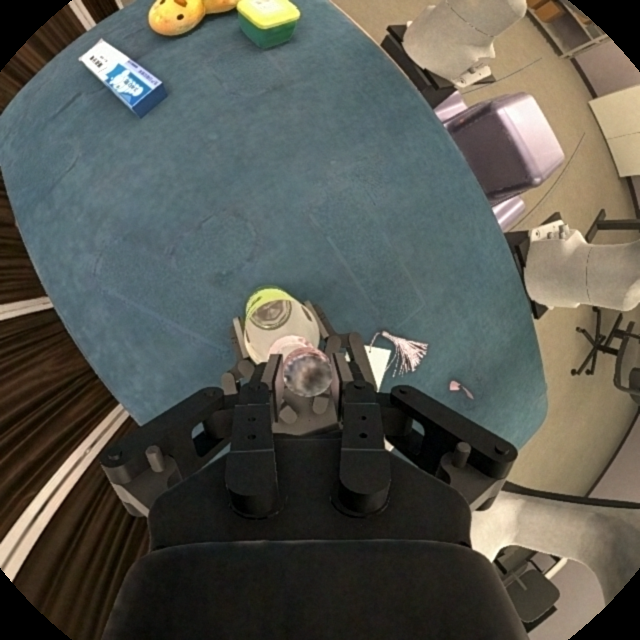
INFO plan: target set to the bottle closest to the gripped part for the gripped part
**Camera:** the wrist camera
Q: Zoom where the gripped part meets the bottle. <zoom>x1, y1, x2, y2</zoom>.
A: <zoom>240, 310, 350, 420</zoom>
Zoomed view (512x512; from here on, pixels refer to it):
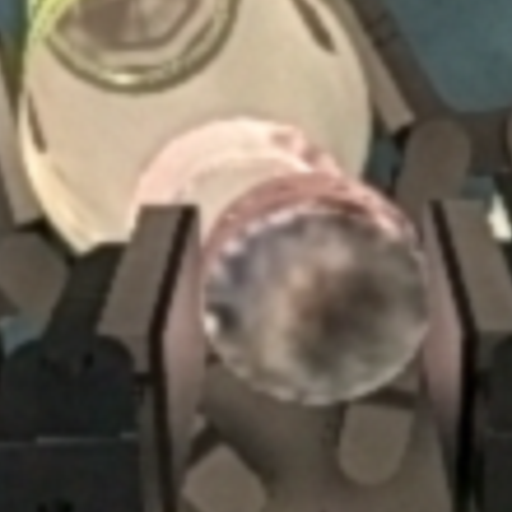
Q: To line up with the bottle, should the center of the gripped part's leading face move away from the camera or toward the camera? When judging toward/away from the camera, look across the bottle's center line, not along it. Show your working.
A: Leading end at [312, 277], bottle at [251, 245]
Gap along the axis ≈ 12.7 mm
Pushed straight on, it lands at [298, 245]
Its miss has a component of 15.8 px away from the camera
Scale that way ≈ 7.05 px/mm
Offset = 15.8 / 7.05 = 2.2 mm
Answer: Toward
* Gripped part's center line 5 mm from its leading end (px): [312, 295]
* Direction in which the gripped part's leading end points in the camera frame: [-0.04, -0.27, 0.96]
